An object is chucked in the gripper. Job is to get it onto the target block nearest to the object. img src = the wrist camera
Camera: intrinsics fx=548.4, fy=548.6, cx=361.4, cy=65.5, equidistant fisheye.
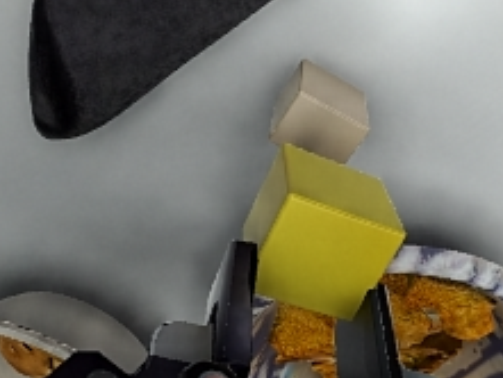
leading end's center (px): (311, 204)
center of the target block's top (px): (318, 136)
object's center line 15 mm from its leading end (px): (315, 233)
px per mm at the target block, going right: 3.0
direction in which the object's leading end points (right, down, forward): [-0.14, -0.26, 0.95]
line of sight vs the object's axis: 30°
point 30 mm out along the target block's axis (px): (313, 188)
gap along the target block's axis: 34.6 mm
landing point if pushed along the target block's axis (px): (317, 141)
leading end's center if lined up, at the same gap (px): (312, 197)

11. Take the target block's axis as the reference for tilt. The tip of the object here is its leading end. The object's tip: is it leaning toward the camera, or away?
away

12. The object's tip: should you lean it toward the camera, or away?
toward

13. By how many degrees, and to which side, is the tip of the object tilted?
6° to the left

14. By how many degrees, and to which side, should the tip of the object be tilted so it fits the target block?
6° to the right

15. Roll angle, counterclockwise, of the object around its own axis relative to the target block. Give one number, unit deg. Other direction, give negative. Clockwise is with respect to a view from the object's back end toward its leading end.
6

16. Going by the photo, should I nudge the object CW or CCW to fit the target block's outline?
Nudge it 6° CW.

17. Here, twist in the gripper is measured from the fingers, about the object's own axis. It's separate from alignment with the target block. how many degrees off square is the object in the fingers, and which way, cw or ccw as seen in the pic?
4° cw

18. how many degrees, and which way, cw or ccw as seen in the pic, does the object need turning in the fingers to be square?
4° ccw

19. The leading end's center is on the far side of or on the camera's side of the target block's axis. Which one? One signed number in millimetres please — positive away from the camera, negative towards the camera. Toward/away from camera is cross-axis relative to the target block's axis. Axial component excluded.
2.2

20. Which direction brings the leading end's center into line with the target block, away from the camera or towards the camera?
towards

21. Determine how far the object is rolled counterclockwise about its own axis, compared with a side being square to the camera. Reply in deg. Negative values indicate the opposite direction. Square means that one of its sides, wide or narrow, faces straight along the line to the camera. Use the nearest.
-30
